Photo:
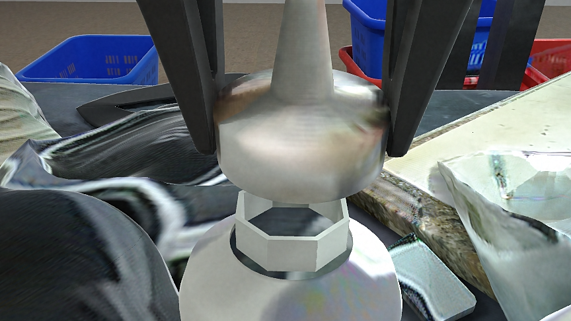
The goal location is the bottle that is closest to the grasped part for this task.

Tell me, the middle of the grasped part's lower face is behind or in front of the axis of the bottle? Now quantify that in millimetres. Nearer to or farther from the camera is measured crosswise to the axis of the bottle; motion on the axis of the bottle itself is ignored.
In front, 10.0 mm

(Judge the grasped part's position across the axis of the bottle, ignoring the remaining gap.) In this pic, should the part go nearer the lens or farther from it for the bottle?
Farther

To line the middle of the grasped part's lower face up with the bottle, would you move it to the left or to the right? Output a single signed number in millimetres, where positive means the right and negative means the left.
-1.7

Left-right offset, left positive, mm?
-1.7 mm

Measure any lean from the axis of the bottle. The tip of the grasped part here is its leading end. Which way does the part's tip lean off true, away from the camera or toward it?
Away
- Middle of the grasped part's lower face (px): (299, 154)
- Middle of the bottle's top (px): (291, 204)
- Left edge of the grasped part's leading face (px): (218, 152)
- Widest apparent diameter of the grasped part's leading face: 166 px
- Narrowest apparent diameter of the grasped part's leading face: 93 px
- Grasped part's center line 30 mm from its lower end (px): (304, 20)
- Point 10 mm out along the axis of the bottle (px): (292, 172)
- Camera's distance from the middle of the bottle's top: 12.7 cm
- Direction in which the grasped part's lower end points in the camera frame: [0.01, 0.79, 0.62]
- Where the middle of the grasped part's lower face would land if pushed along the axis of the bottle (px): (297, 227)
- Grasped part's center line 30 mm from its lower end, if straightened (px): (304, 16)
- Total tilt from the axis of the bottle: 5 degrees
